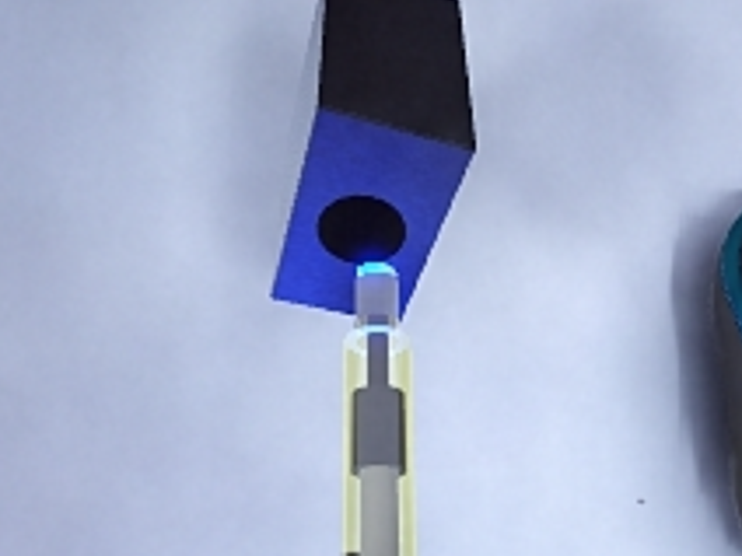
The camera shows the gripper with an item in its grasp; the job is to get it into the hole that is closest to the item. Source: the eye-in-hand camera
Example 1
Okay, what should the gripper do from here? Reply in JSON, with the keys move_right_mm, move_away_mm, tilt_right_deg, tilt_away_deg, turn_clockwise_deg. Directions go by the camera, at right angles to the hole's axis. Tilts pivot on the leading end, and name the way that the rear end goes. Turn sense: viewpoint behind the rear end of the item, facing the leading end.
{"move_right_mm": -2.3, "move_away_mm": -0.8, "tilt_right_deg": -1, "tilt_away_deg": -14, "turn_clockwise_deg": 0}
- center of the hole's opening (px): [361, 231]
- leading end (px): [376, 274]
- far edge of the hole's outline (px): [361, 264]
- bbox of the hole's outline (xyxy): [316, 195, 406, 264]
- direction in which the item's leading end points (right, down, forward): [-0.05, -0.93, 0.36]
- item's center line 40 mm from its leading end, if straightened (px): [376, 507]
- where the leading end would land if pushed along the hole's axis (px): [376, 236]
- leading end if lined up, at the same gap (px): [361, 269]
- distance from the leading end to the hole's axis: 2.5 mm
